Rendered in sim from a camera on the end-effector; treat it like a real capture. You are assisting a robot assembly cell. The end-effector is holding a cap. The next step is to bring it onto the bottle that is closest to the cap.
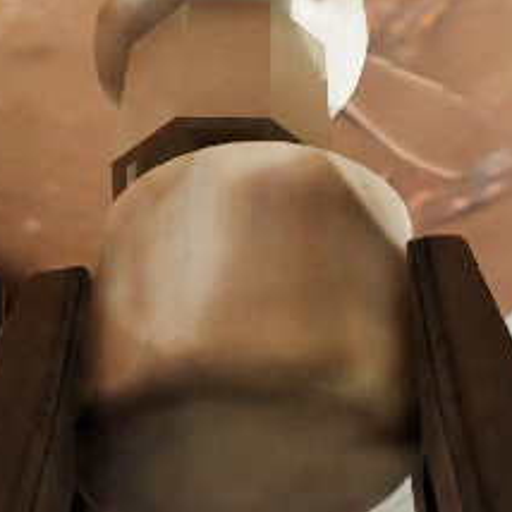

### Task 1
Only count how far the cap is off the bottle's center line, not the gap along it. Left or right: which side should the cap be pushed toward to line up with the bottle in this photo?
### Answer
left
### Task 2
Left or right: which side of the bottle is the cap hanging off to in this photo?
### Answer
right
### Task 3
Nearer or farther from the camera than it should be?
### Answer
nearer
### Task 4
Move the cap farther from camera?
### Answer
Yes
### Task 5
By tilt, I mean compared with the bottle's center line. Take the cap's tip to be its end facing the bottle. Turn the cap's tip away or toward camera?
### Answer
away
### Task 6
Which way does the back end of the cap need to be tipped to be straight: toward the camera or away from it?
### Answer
The back end needs to be tipped toward the camera.
